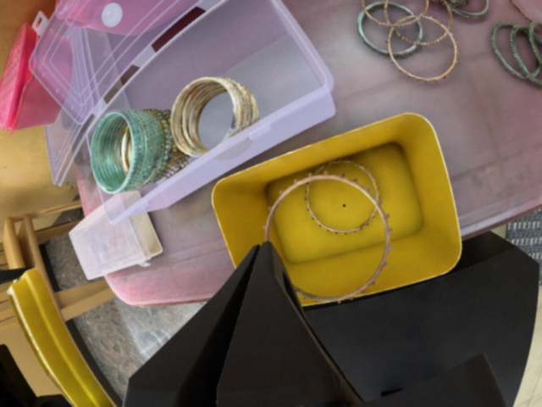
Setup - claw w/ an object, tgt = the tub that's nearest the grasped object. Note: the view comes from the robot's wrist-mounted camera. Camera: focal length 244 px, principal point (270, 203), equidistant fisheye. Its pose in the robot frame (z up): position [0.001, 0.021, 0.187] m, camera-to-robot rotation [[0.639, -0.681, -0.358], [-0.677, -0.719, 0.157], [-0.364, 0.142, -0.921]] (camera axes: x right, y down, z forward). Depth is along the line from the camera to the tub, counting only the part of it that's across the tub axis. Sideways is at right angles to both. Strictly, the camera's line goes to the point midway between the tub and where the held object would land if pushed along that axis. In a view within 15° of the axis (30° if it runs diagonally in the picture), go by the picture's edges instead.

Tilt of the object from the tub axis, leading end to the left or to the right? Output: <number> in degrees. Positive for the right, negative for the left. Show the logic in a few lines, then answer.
Leading end at (325, 239)
10 mm back along its center line: (320, 243)
If it were straight, that would be at (321, 246)
The difference has a component of 2.3 px to the left
At about 2.55 px/mm, that's 2.3 / 2.55 = 0.9 mm
Its rear end leans asin(0.9 / 10) = 5° that way, so its leading end points to the right
Final answer: 5
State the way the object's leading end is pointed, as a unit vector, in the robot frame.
[-0.06, -0.12, -0.99]
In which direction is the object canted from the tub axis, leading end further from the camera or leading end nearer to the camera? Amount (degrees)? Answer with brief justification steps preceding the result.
Leading end at (325, 239)
10 mm back along its center line: (320, 243)
If it were straight, that would be at (321, 246)
The difference has a component of 2.4 px nearer to the camera
At about 2.42 px/mm, that's 2.4 / 2.42 = 1.0 mm
Its rear end leans asin(1.0 / 10) = 6° that way, so its leading end points further from the camera
Final answer: 6° further
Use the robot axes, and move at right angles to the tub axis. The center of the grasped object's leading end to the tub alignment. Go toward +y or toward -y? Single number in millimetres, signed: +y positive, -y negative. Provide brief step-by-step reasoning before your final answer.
Move to the right ≈ -0.4 mm, along [0.31, -0.95, 0.00]
Move further from the camera ≈ -1.7 mm, along [-0.95, -0.31, 0.00]
y: -0.4 × -0.95 + -1.7 × -0.31 = 0.9 mm
Final answer: 0.9
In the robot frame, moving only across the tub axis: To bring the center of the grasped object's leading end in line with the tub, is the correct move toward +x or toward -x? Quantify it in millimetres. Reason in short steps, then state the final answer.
Move to the right ≈ -0.4 mm, along [0.31, -0.95, 0.00]
Move further from the camera ≈ -1.7 mm, along [-0.95, -0.31, 0.00]
x: -0.4 × 0.31 + -1.7 × -0.95 = 1.5 mm
Final answer: 1.5 mm +x
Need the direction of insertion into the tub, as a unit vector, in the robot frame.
[0.00, 0.00, -1.00]
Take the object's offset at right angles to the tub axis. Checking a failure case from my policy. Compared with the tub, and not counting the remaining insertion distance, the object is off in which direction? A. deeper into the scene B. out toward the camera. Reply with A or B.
A
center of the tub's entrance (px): (331, 225)
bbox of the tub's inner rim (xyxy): [209, 109, 461, 309]
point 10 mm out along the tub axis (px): (329, 230)
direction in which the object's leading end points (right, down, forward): [0.40, -0.01, 0.92]
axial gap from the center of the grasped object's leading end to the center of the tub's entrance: 18.8 mm
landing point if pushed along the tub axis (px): (331, 229)
